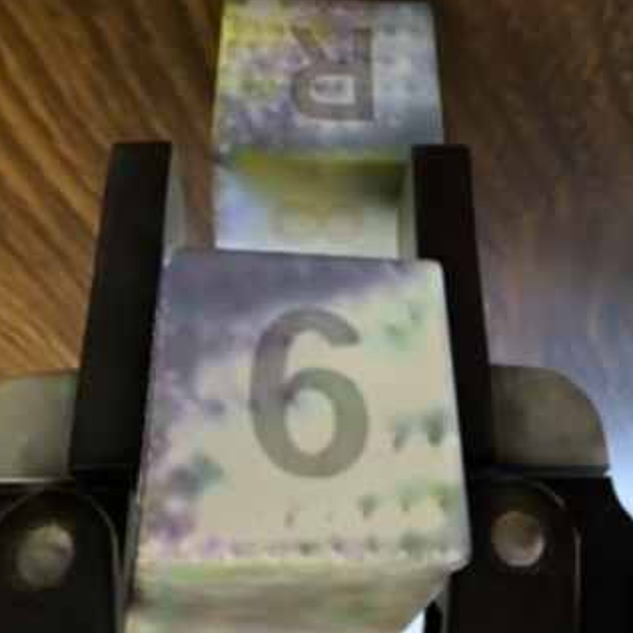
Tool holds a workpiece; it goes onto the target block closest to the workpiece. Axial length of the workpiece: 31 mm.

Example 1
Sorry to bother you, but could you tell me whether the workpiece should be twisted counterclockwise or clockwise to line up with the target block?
Counterclockwise
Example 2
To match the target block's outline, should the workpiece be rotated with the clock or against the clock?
against
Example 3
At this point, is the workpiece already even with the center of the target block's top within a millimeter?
no
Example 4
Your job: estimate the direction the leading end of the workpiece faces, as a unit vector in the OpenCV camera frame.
[-0.06, -0.75, 0.66]
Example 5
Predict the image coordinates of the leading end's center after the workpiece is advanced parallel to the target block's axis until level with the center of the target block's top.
x=289, y=179
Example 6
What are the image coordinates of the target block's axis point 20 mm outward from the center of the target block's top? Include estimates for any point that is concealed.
x=324, y=364
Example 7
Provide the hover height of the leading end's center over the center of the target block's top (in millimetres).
19
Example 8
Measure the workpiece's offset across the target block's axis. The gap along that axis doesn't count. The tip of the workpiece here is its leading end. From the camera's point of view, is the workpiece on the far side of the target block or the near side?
The near side
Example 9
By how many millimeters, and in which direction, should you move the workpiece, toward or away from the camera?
11 mm away from the camera
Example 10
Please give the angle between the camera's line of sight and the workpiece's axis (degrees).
63
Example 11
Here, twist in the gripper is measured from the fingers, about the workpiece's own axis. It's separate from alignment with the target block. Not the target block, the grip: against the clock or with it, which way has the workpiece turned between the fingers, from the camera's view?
with
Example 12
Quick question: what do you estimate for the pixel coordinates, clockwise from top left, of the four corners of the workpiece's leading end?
x=164, y=238, x=443, y=257, x=383, y=376, x=147, y=366
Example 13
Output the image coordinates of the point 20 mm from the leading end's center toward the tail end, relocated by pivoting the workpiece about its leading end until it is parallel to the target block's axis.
x=282, y=493
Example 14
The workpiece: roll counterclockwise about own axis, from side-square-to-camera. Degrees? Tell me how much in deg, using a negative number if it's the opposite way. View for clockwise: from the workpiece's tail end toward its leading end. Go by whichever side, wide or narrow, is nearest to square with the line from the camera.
-9
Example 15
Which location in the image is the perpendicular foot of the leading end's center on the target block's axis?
x=324, y=355
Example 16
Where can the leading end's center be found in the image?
x=286, y=315
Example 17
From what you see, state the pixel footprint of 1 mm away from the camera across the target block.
4.0
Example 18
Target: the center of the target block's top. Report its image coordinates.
x=324, y=224
